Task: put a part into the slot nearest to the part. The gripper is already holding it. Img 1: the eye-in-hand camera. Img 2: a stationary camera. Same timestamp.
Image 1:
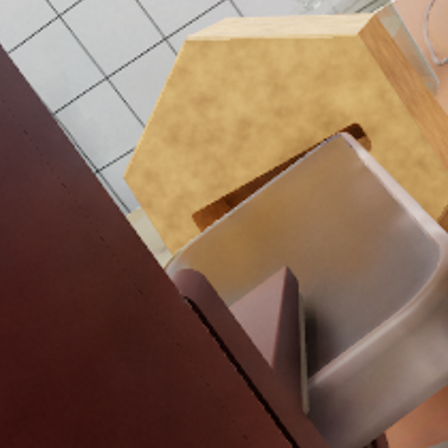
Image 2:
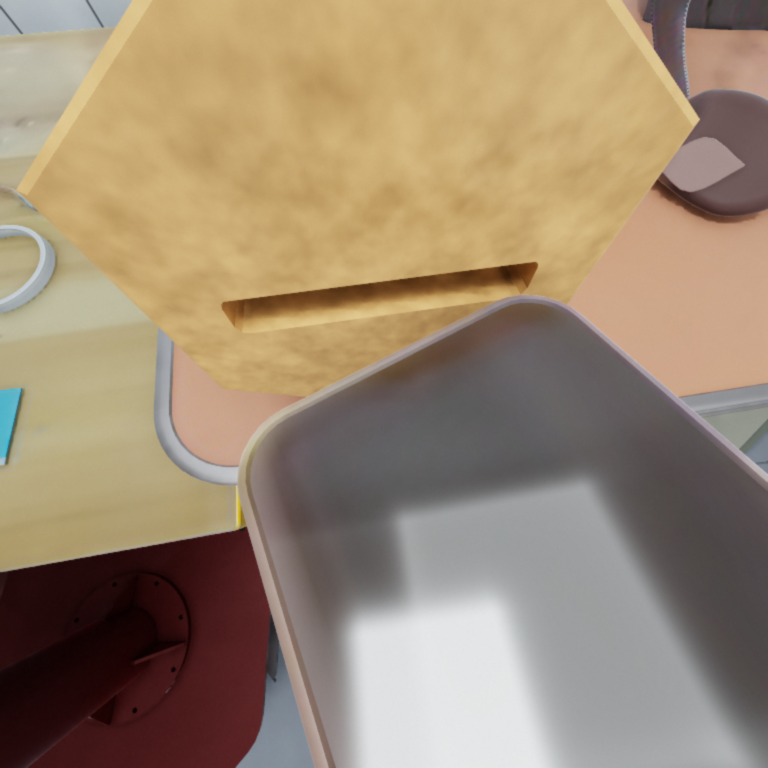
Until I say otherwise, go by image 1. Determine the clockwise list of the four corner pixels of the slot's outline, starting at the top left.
(190, 215), (357, 120), (375, 149), (206, 240)
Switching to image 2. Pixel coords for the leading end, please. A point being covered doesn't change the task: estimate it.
(396, 361)
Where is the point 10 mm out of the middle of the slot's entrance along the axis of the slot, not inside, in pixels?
(391, 328)
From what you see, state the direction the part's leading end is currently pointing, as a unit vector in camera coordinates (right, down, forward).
[-0.47, -0.76, 0.45]
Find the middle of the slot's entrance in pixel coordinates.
(384, 299)
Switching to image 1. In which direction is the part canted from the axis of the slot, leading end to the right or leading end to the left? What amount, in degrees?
left, 15°
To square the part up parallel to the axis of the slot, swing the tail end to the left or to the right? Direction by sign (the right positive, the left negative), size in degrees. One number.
-15
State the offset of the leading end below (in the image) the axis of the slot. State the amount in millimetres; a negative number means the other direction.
0.3
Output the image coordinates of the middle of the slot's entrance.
(278, 183)
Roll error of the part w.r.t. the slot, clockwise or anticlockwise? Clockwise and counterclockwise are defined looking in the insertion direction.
anticlockwise
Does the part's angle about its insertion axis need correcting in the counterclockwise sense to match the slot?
No.
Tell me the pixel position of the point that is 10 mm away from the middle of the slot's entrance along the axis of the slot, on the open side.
(271, 193)
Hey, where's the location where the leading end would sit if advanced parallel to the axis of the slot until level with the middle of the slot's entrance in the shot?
(277, 184)
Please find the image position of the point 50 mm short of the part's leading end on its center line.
(262, 242)
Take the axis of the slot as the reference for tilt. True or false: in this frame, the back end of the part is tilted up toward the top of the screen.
True
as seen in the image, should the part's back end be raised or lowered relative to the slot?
it should be lowered.
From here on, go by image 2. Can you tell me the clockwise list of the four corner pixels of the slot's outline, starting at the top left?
(217, 302), (541, 261), (522, 296), (240, 334)
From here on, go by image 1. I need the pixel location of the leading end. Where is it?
(263, 204)
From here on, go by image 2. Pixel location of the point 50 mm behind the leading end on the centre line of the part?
(549, 588)
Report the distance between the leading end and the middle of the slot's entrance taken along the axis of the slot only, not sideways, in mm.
19.7 mm
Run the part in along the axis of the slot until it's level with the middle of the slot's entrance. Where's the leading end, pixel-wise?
(383, 299)
